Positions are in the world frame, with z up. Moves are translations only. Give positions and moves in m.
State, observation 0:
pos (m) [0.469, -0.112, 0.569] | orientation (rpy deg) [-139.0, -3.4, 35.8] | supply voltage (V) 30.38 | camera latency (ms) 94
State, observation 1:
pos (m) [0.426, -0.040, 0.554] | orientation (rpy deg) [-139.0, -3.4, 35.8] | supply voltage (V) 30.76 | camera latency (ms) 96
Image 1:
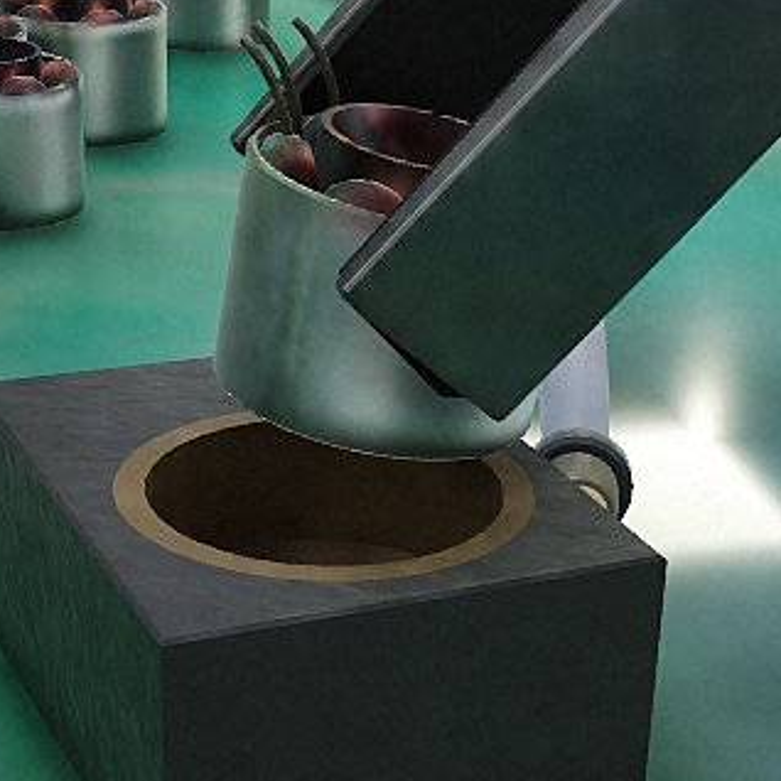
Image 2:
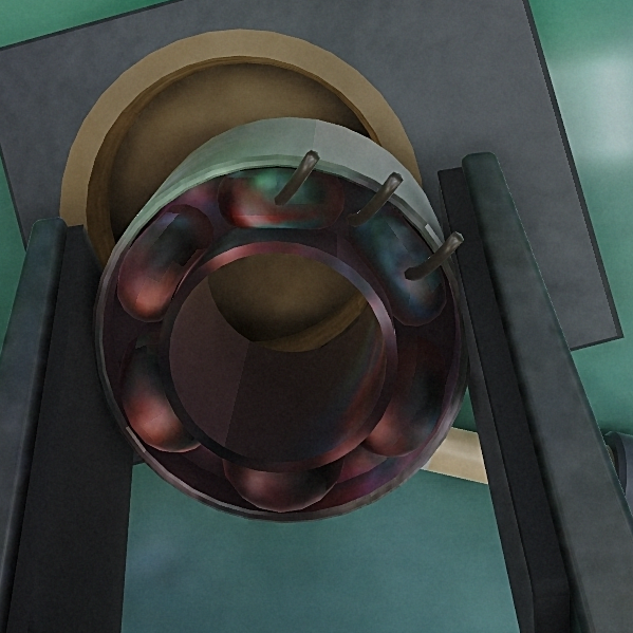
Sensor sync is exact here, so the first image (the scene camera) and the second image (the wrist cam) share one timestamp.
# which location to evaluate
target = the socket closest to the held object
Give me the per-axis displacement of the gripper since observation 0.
[-0.043, 0.072, -0.015]
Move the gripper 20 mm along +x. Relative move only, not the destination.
[0.020, 0.000, 0.000]
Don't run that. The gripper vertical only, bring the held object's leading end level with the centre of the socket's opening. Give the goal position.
[0.426, -0.040, 0.543]
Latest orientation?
[-139.0, -3.4, 35.8]
